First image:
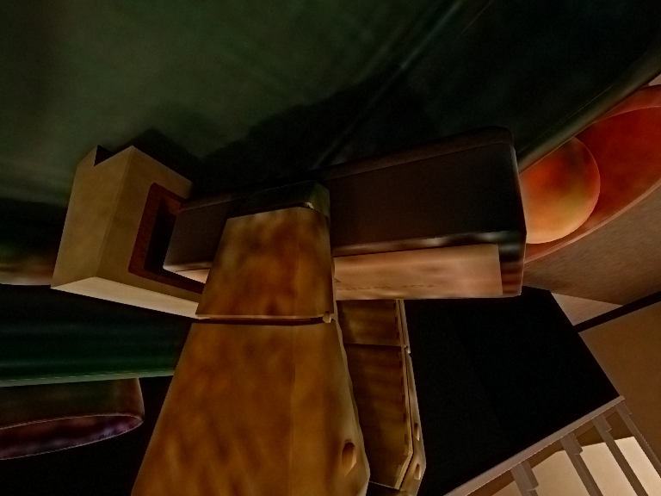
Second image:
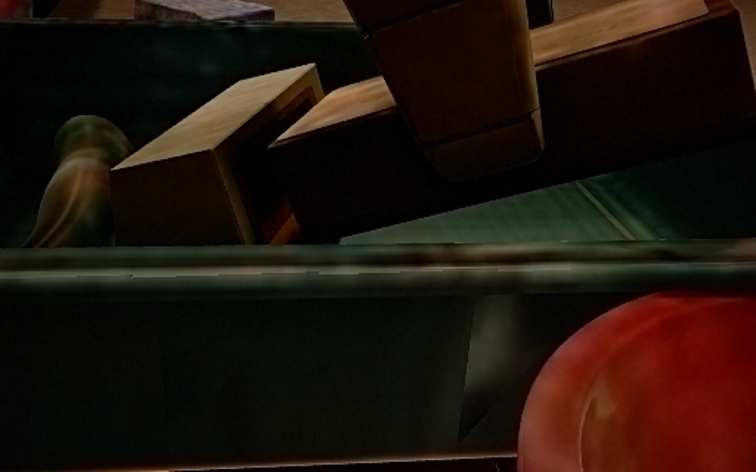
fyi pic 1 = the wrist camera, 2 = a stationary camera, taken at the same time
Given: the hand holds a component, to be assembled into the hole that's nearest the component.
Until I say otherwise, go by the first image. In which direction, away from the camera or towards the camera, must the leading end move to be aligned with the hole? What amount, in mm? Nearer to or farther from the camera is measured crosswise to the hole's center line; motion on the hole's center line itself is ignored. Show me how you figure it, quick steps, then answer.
The first image: leading end at (224, 258), hole at (215, 255)
The second image: leading end at (317, 162), hole at (295, 178)
Let g be the gap along the axis, d the offset away from the first image's camera, and s the offset downward in the first image
s ≈ 2.0 mm
In the first image it looks 3.5 mm out along the axis: 0.69 g + 0.73 d - 0.01 s = 3.5
In the second image it looks 7.8 mm out along the axis: 0.93 g - 0.26 d - 0.27 s = 7.8
Solving: g = 8.2 mm, d = -2.9 mm
=> away, 2.9 mm
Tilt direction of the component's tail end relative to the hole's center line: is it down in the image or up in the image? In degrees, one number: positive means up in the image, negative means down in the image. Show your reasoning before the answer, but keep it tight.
Leading end at (224, 258)
50 mm back along its center line: (313, 248)
If it were straight, that would be at (312, 237)
The difference has a component of 10.6 px down in the image
At about 2.43 px/mm, that's 10.6 / 2.43 = 4.4 mm
Its tail end leans asin(4.4 / 50) = 5° that way, so its leading end points up in the image
=> -5
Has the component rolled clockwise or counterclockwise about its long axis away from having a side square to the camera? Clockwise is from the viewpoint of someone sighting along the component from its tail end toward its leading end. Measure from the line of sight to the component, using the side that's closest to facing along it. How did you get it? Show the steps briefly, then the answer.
Across its leading end, its midline runs from (217, 288) to (230, 229)
Square to the camera, that would run from (227, 289) to (220, 227)
So it's rolled about 24° clockwise
=> clockwise
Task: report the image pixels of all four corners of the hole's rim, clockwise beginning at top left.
(162, 193), (263, 246), (257, 304), (143, 269)
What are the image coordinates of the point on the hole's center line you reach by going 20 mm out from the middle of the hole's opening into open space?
(245, 248)
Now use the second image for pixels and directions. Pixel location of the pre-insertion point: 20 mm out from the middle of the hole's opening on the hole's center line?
(354, 166)
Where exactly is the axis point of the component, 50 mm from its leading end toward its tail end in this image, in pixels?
(470, 119)
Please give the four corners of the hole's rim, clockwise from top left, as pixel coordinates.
(238, 160), (309, 95), (338, 191), (278, 276)
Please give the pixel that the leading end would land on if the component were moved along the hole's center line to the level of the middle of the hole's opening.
(293, 167)
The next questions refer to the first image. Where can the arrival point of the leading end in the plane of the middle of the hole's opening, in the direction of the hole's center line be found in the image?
(212, 260)
